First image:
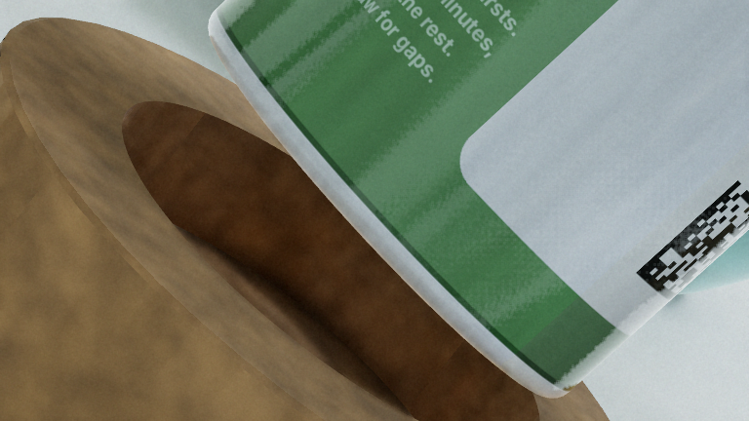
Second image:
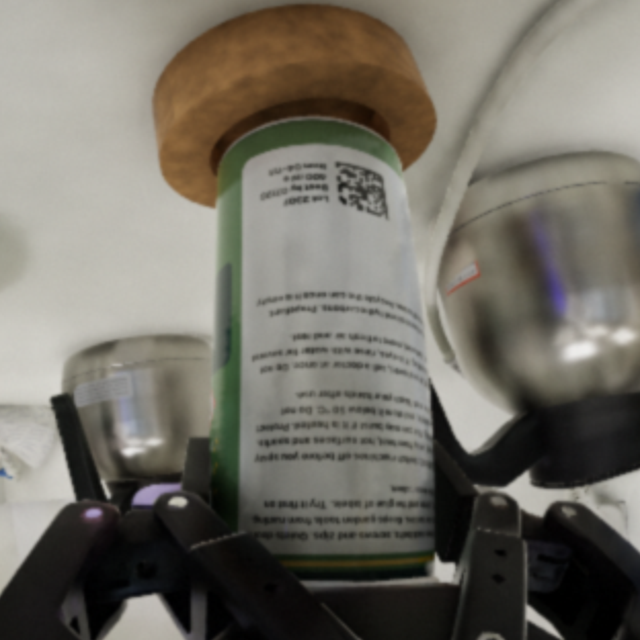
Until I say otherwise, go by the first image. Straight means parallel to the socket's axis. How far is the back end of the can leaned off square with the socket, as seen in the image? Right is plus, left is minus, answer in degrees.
8°
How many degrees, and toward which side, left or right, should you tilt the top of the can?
8 degrees, left
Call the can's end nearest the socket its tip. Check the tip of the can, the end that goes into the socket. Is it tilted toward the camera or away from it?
Toward the camera
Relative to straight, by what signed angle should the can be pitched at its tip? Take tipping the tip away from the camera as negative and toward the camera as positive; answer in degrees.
-9°
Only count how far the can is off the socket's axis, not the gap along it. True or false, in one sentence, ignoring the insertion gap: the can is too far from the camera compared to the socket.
False, it is not too far from the camera.
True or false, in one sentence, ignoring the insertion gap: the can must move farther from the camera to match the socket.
True, it must move farther from the camera.
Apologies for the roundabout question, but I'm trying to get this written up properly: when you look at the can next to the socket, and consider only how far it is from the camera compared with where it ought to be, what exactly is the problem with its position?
It's too close to the camera
